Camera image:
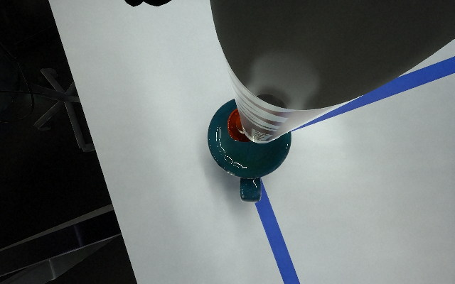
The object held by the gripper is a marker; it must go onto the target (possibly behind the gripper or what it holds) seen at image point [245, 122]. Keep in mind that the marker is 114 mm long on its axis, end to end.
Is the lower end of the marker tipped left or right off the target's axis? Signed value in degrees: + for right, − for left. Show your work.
Lower end at (261, 124)
50 mm back along its center line: (280, 82)
If it were straight, that would be at (285, 86)
The difference has a component of 4.6 px left
At about 5.75 px/mm, that's 4.6 / 5.75 = 0.8 mm
Its upper end leans asin(0.8 / 50) = 1° that way, so its lower end points right
Answer: 1
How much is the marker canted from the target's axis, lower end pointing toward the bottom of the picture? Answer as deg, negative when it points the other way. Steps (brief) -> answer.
Lower end at (261, 124)
50 mm back along its center line: (280, 82)
If it were straight, that would be at (285, 86)
The difference has a component of 4.4 px toward the top of the picture
At about 5.52 px/mm, that's 4.4 / 5.52 = 0.8 mm
Its upper end leans asin(0.8 / 50) = 1° that way, so its lower end points toward the bottom of the picture
Answer: 1
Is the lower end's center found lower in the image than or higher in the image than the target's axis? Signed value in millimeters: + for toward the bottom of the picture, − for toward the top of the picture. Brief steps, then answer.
Lower end at (261, 124), target at (245, 122)
Gap along the axis ≈ 1.7 mm
Pushed straight on, it lands at (261, 124)
Its miss has a component of 2.5 px toward the bottom of the picture
Scale that way ≈ 2.12 px/mm
Offset = 2.5 / 2.12 = 1.2 mm
Answer: 1.2
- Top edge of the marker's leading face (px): (261, 104)
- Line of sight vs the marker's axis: 9 degrees
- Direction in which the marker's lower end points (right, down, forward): [0.12, 0.05, 0.99]
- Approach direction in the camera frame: [0.11, 0.04, 0.99]
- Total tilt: 1 degree
